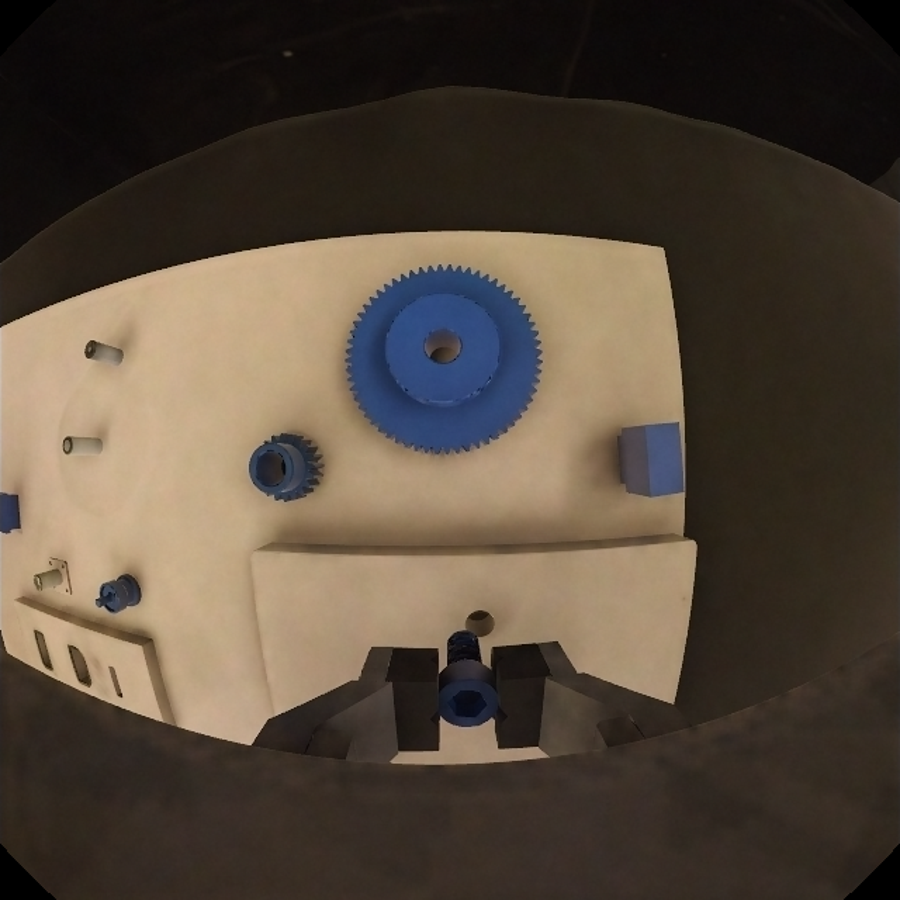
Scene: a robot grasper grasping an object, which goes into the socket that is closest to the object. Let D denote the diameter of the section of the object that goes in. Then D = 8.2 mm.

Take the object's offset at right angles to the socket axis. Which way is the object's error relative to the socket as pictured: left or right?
Left

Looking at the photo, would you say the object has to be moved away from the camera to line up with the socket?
Yes

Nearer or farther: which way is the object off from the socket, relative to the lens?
Nearer
